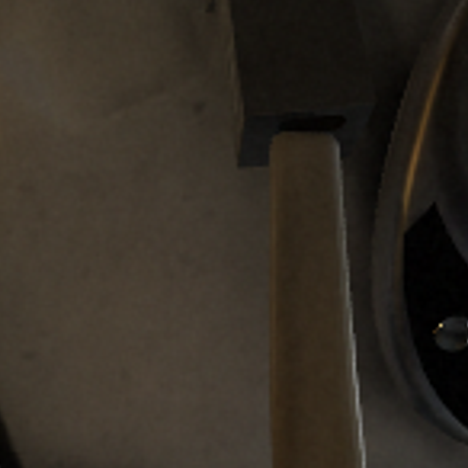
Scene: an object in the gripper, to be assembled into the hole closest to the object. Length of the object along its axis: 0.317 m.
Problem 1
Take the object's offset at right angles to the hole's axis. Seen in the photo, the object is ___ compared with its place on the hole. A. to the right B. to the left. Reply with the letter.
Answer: B
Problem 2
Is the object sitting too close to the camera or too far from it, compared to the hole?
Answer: Too close
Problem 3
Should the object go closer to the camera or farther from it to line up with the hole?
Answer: Farther
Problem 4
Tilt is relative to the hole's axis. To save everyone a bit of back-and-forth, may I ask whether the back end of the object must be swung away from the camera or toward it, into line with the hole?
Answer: Away
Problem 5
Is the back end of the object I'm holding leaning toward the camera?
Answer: Yes.
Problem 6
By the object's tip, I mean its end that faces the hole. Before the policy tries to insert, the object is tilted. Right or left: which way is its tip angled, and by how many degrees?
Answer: Right, 6.5 degrees
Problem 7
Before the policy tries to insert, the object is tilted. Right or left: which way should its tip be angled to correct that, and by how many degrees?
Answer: Left, 6.5 degrees
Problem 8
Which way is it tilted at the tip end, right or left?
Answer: right
